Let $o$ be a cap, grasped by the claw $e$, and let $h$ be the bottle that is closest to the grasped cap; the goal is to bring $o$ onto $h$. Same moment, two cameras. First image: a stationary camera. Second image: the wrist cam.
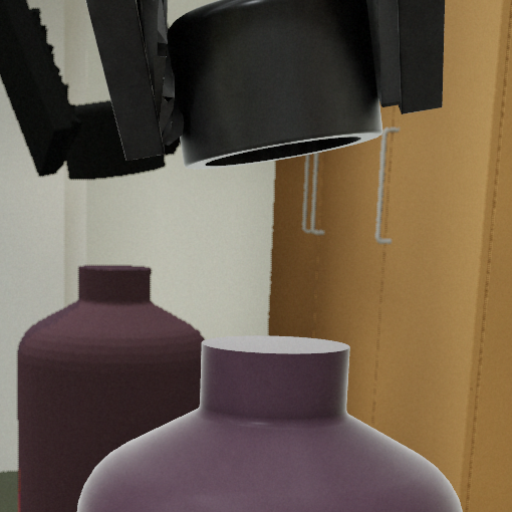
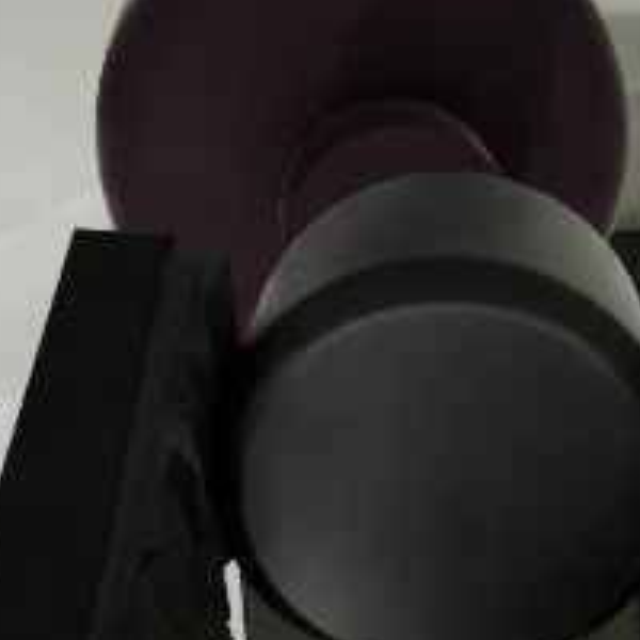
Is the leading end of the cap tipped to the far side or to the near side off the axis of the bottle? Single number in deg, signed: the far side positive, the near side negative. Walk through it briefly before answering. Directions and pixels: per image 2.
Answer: Leading end at [451, 362]
20 mm back along its center line: [448, 476]
If it were straight, that would be at [496, 486]
The difference has a component of 23.0 px to the near side
At about 11.47 px/mm, that's 23.0 / 11.47 = 2.0 mm
Its rear end leans asin(2.0 / 20) = 6° that way, so its leading end points to the far side
Answer: 6
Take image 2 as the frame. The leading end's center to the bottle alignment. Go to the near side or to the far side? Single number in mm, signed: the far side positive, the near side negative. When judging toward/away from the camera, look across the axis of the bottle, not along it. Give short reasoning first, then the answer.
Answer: Image 2: leading end at [451, 362], bottle at [404, 242]
Image 1: leading end at [282, 152], bottle at [275, 344]
Let g be the gap along the axis, d the offset away from image 2's camera, and s the offset to the right in image 2
s ≈ 0.5 mm
In image 2 it looks 11.1 mm out along the axis: 0.38 g + 0.92 d = 11.1
In image 1 it looks 32.6 mm out along the axis: 0.99 g - 0.11 d + 0.04 s = 32.6
Solving: g = 32.7 mm, d = -1.5 mm
Answer: 1.5
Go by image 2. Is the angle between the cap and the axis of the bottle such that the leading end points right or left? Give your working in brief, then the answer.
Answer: Leading end at [451, 362]
20 mm back along its center line: [448, 476]
If it were straight, that would be at [496, 486]
The difference has a component of 41.3 px left
At about 13.85 px/mm, that's 41.3 / 13.85 = 3.0 mm
Its rear end leans asin(3.0 / 20) = 9° that way, so its leading end points right
Answer: Right
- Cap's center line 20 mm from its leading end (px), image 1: [266, 29]
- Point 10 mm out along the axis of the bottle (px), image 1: [277, 286]
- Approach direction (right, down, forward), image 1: [-0.02, 0.97, 0.24]
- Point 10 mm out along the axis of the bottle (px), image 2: [416, 277]
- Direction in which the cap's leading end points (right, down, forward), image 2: [-0.03, -0.45, 0.89]
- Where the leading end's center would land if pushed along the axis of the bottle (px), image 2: [403, 228]
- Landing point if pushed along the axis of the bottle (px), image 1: [274, 343]
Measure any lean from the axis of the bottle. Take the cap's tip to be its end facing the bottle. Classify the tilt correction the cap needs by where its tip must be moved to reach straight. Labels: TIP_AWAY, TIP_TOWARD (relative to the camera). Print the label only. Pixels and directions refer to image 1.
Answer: TIP_AWAY
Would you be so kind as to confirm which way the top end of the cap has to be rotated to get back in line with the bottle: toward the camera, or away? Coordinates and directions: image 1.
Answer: Toward
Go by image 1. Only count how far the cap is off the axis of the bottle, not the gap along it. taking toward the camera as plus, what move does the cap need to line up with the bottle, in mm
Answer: +1.6 mm
